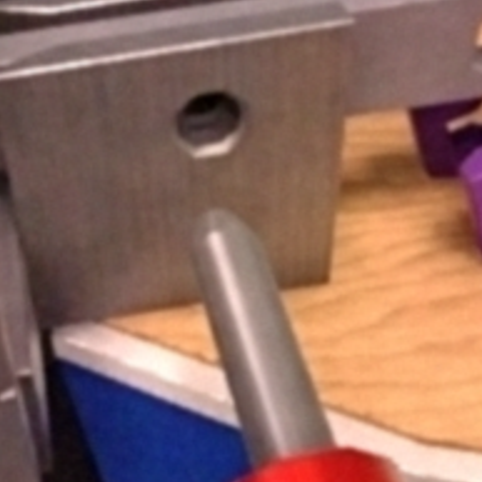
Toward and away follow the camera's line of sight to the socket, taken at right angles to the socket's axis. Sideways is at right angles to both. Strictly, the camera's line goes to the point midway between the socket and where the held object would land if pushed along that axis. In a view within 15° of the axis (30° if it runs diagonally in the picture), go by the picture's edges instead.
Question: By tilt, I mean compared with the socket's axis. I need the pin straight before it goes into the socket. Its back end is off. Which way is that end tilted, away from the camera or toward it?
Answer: Away from the camera.

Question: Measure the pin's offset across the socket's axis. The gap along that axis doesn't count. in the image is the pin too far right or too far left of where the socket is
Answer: too far left

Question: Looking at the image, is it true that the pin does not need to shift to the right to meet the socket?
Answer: No

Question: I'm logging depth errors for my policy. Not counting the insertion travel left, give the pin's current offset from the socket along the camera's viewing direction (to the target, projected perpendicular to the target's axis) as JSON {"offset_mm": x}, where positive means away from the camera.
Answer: {"offset_mm": -4.0}
